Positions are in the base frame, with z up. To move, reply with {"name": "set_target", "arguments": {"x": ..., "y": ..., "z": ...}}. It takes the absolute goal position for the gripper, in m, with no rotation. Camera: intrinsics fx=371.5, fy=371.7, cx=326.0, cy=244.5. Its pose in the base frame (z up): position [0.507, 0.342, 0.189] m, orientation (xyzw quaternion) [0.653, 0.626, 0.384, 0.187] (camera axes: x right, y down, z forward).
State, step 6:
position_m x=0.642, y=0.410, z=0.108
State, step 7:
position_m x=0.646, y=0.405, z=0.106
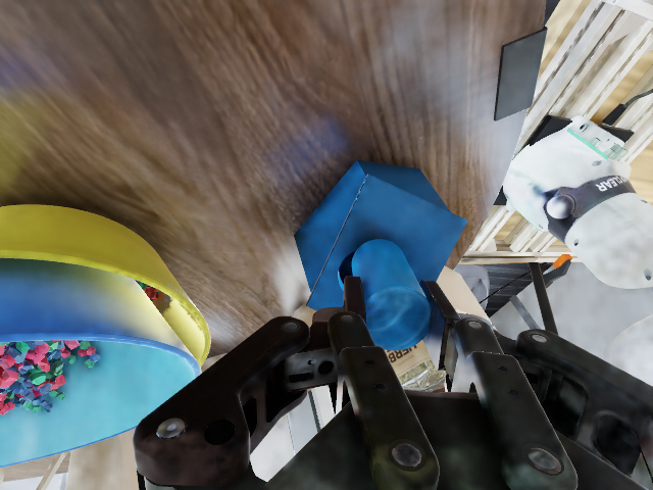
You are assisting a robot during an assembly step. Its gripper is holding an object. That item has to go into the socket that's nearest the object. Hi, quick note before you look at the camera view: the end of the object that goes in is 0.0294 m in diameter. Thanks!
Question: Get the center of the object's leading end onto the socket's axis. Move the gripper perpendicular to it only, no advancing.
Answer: {"name": "set_target", "arguments": {"x": 0.653, "y": 0.398, "z": 0.109}}

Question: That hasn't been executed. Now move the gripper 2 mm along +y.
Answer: {"name": "set_target", "arguments": {"x": 0.646, "y": 0.407, "z": 0.106}}

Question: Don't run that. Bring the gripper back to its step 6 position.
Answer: {"name": "set_target", "arguments": {"x": 0.642, "y": 0.410, "z": 0.108}}
